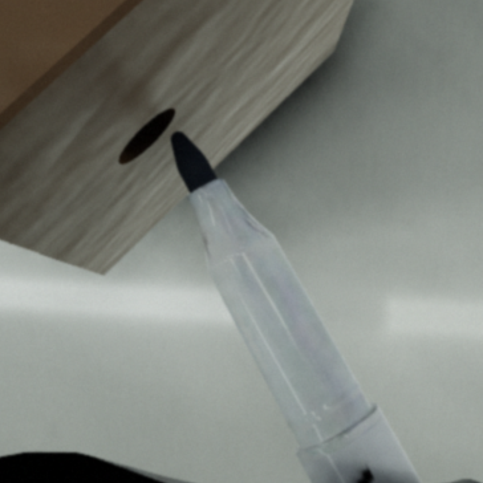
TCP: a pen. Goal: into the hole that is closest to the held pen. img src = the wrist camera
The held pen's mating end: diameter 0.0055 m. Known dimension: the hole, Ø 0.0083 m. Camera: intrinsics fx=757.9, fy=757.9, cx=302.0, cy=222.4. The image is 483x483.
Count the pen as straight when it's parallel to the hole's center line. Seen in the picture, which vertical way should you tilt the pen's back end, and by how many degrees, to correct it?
Up, 17°
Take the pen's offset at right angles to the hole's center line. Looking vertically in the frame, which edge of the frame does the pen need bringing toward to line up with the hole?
The bottom edge
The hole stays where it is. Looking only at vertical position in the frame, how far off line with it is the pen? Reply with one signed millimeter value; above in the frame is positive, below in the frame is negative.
+2 mm
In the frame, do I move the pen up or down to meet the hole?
down
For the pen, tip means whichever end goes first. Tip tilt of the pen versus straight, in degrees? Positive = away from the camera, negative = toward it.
+2°
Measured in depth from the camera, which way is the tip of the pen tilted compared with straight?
Away from the camera
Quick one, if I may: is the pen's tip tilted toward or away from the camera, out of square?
Away
